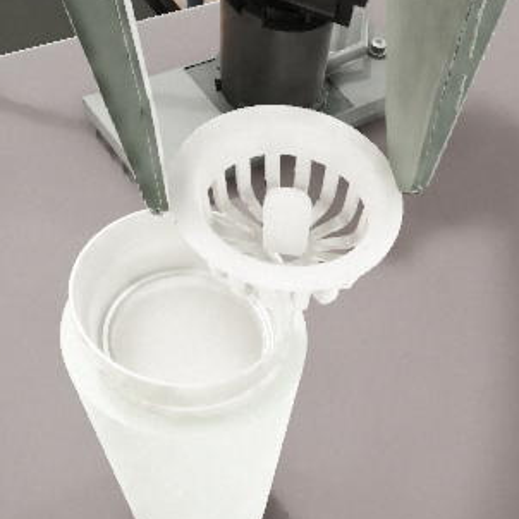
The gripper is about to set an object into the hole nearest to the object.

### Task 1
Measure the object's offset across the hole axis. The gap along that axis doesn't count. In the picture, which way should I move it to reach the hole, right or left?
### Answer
left
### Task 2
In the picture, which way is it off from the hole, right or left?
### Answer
right
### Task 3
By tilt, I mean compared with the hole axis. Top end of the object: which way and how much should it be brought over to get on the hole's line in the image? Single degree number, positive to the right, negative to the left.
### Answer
3°
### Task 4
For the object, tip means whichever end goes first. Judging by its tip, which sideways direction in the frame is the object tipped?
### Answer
Right
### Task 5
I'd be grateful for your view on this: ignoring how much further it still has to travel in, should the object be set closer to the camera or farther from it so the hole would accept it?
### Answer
farther
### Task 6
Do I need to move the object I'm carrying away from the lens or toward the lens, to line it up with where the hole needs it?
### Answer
I need to move it away from the lens.
